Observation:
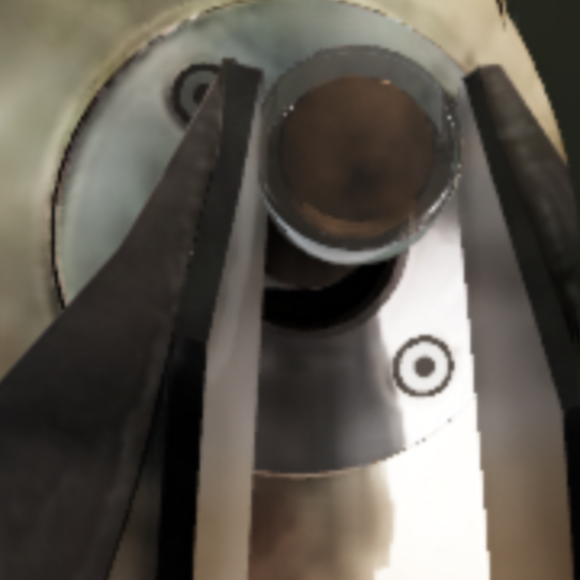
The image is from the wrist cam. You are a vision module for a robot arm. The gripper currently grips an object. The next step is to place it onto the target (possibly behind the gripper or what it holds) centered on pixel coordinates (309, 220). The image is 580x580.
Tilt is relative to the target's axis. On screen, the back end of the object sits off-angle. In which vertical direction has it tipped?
Up

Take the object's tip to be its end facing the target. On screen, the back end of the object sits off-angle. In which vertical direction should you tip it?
Down

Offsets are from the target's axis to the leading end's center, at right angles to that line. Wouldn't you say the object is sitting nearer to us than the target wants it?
No

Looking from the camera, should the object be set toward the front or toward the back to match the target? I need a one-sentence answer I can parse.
It should be set toward the front.

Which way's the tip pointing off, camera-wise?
Away from the camera.
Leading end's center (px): (353, 171)
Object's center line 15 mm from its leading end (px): (357, 147)
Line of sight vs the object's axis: 11°

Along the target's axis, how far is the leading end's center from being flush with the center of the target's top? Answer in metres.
Hard to tell when looking along the axis: probably 0.0030 to 0.0180 m. A look from the side would settle it.
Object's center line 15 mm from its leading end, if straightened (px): (391, 158)
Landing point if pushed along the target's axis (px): (342, 175)
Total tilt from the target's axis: 16°
